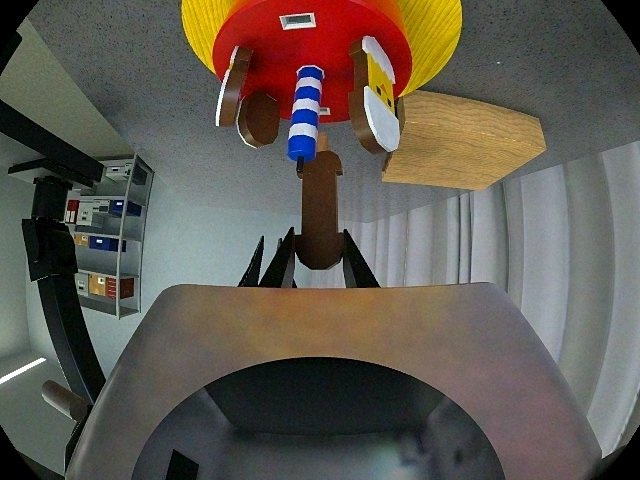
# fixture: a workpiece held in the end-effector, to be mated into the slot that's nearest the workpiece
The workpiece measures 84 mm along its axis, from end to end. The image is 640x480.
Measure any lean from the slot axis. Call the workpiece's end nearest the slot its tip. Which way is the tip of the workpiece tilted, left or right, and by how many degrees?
Left, 3 degrees

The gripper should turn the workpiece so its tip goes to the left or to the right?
So the tip goes to the right.

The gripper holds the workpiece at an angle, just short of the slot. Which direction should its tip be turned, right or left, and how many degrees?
Right, 3 degrees

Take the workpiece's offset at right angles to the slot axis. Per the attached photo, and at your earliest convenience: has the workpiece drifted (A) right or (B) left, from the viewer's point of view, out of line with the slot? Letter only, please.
A

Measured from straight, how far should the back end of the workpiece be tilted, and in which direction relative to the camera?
5°, away from the camera

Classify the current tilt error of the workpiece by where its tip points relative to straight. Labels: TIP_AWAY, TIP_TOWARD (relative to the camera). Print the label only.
TIP_AWAY

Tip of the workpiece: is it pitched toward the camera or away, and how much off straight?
Away, 5°

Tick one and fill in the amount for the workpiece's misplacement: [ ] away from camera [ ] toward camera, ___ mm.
Away from camera, 2.3 mm

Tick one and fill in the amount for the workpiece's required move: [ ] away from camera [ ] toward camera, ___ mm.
Toward camera, 2.3 mm

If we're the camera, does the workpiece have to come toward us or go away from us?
toward us
